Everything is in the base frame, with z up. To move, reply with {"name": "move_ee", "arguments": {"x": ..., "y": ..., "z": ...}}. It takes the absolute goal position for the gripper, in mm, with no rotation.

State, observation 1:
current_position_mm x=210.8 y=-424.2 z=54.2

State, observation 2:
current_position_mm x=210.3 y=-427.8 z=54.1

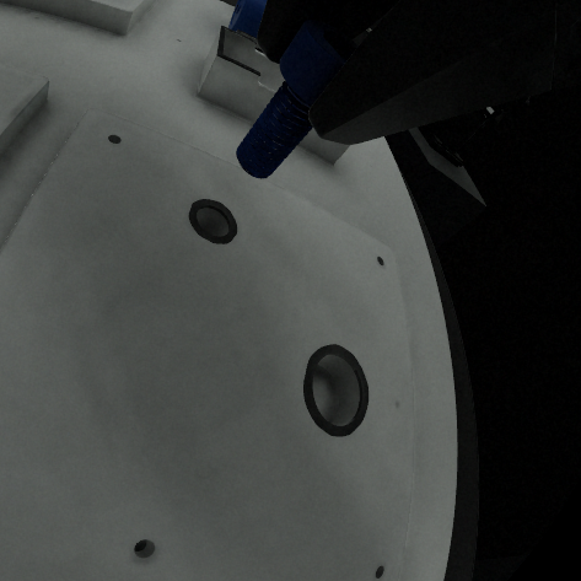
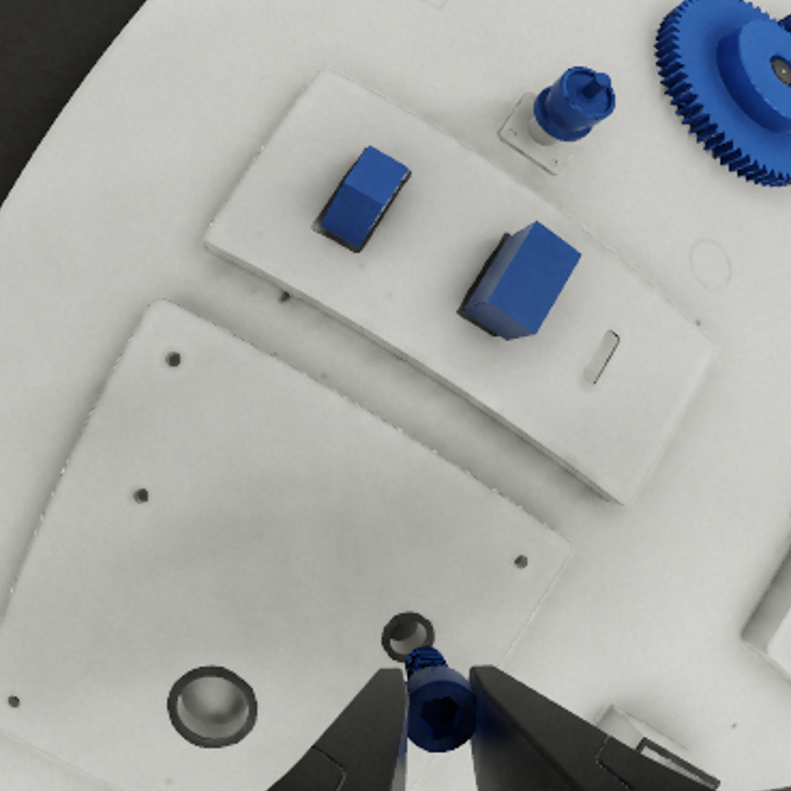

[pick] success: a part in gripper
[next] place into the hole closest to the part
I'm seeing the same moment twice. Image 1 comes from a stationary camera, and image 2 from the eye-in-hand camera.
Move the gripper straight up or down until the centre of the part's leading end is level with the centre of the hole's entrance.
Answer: {"name": "move_ee", "arguments": {"x": 210.3, "y": -427.8, "z": 33.0}}
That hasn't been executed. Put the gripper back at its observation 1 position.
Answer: {"name": "move_ee", "arguments": {"x": 210.8, "y": -424.2, "z": 54.2}}
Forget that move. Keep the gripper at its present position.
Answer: {"name": "move_ee", "arguments": {"x": 210.3, "y": -427.8, "z": 54.1}}
